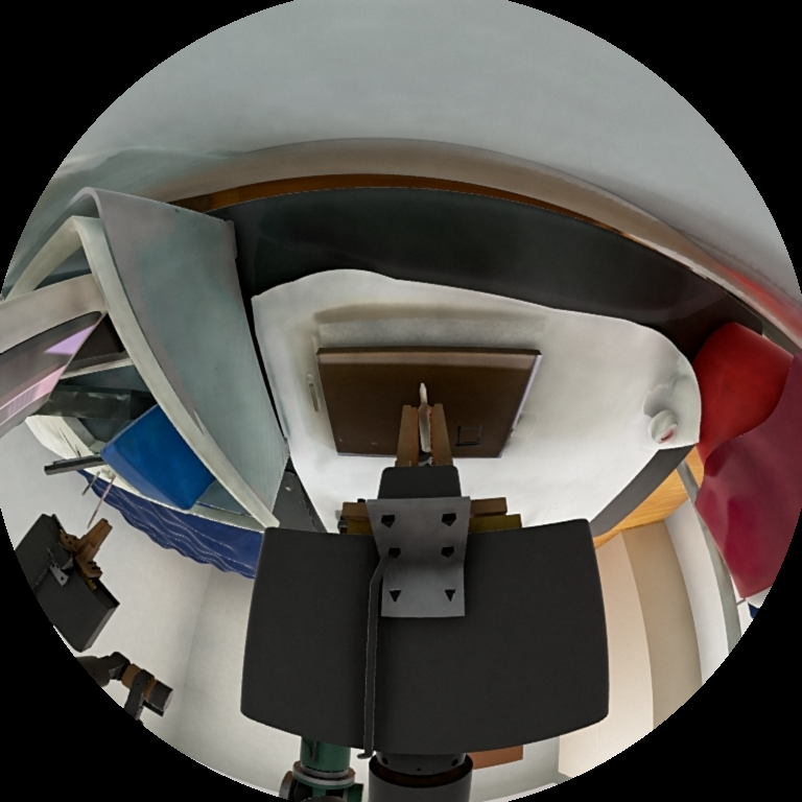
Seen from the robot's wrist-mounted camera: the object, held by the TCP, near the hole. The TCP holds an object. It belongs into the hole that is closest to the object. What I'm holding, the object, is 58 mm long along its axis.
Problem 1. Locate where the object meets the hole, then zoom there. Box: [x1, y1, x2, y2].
[380, 400, 490, 510]
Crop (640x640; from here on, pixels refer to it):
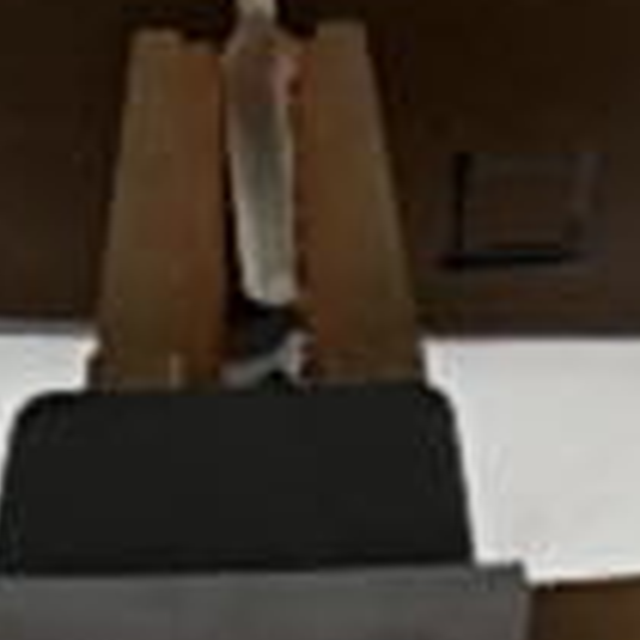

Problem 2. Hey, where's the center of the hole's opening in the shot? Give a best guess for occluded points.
(233, 310)

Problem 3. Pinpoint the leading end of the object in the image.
(280, 288)

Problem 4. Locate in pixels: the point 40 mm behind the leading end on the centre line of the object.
(259, 43)

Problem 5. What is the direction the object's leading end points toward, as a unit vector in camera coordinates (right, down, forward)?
[0.12, 0.69, 0.71]

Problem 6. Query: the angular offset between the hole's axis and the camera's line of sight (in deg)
38.4 degrees

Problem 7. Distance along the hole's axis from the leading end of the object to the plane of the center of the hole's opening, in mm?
11.2 mm

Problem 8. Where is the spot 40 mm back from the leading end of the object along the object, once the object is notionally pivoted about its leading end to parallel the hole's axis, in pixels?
(262, 17)

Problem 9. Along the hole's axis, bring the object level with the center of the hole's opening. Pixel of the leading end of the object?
(283, 348)

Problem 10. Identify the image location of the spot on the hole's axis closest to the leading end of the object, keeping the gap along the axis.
(227, 249)

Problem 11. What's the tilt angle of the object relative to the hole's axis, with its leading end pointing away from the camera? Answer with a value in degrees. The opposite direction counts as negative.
4.9

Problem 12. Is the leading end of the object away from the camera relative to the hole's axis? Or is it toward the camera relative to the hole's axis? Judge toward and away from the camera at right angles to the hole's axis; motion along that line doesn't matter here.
Toward

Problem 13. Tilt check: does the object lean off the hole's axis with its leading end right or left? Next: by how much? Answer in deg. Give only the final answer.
Right, 0.8 degrees

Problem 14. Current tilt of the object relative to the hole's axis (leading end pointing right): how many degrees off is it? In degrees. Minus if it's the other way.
0.8
